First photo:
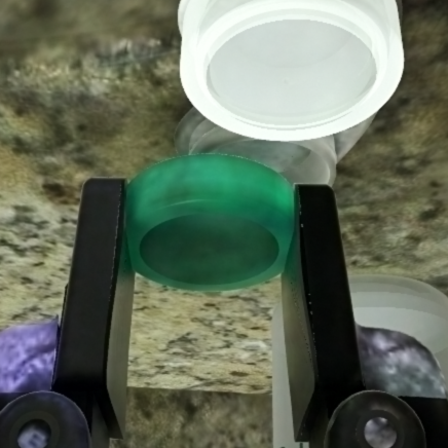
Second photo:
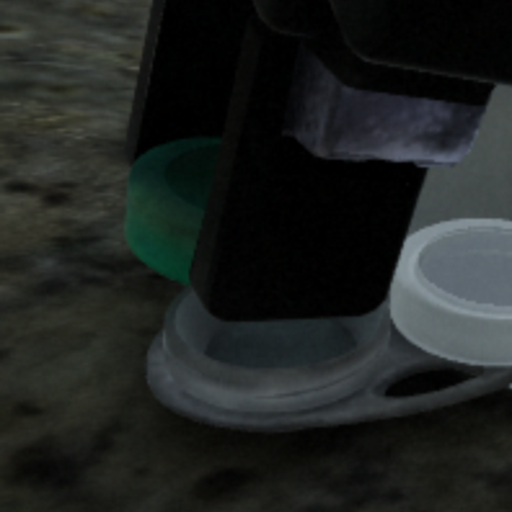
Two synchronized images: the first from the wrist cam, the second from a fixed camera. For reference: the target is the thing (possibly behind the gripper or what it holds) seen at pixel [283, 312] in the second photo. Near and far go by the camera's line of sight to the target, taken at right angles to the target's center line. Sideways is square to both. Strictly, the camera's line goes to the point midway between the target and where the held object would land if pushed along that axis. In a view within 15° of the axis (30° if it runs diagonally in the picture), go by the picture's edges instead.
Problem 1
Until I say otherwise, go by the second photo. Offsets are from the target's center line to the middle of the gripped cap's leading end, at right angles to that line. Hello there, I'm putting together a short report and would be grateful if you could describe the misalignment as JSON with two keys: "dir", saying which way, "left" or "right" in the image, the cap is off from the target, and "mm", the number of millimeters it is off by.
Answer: {"dir": "left", "mm": 2.3}
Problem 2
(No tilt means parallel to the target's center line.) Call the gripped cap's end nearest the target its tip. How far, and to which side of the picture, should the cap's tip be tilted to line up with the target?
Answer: 6° to the right
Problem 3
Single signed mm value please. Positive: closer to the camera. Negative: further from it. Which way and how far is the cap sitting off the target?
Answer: -9.0
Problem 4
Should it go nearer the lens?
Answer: Yes
